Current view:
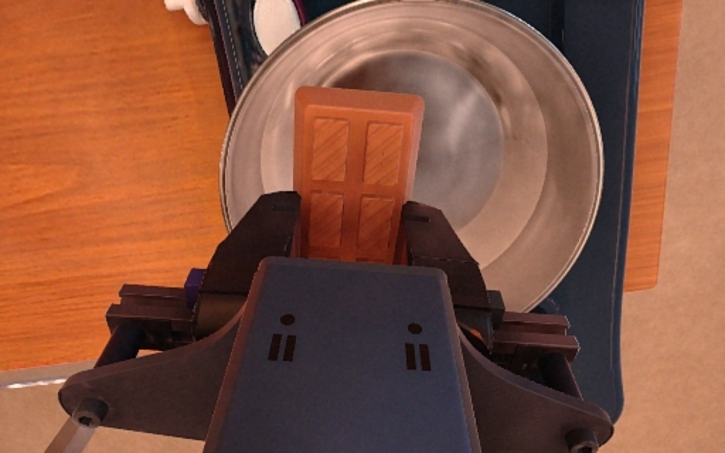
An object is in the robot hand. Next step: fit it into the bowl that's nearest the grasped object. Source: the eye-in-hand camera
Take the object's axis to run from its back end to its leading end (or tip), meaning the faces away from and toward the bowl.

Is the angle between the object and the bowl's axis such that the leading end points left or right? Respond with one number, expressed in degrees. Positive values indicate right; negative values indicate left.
0.5
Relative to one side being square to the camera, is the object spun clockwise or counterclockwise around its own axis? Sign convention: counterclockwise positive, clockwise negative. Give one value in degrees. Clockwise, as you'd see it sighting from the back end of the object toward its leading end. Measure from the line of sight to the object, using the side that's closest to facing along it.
-1.3
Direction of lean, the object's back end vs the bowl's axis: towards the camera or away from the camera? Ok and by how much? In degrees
4.9° away
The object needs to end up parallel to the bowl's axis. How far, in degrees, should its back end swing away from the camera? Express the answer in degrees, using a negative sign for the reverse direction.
-4.9
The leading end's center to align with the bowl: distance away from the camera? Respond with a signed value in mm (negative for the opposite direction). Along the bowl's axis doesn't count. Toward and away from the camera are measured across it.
2.3
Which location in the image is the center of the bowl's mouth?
(409, 199)
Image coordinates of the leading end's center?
(351, 203)
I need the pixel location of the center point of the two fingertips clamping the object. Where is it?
(350, 225)
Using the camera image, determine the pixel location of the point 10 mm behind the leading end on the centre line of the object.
(350, 218)
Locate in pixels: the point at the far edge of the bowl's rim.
(418, 348)
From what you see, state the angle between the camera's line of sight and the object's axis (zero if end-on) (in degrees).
26.1
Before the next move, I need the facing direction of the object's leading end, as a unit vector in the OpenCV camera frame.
[0.01, -0.48, 0.88]
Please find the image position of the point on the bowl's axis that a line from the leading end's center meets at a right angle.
(411, 205)
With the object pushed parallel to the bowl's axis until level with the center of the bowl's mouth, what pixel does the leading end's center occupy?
(352, 196)
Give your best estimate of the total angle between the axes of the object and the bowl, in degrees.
5.0
